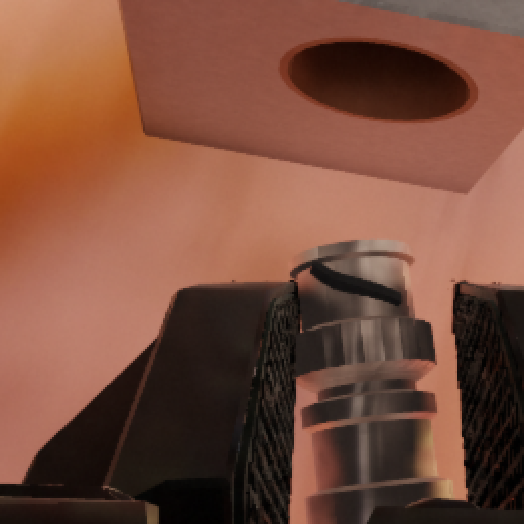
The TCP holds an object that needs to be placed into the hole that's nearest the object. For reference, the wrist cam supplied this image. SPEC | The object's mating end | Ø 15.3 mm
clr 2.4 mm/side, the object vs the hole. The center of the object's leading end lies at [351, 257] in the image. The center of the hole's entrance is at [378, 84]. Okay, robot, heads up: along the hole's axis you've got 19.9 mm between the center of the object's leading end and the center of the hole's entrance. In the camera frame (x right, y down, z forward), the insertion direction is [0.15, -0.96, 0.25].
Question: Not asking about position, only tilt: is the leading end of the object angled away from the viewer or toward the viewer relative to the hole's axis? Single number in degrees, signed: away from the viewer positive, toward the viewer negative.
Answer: 1
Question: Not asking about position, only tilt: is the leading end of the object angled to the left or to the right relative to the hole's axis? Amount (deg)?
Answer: 15° left
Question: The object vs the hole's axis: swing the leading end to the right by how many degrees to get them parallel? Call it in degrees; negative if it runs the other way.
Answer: 15
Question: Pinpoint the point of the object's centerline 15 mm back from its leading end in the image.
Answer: [368, 400]
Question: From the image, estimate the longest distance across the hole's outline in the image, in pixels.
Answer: 183
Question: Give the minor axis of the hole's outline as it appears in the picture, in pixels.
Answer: 74
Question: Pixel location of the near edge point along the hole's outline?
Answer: [384, 44]
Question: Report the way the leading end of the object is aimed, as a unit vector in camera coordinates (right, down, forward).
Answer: [-0.11, -0.96, 0.26]
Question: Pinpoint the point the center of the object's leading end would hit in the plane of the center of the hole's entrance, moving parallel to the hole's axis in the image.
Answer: [378, 81]
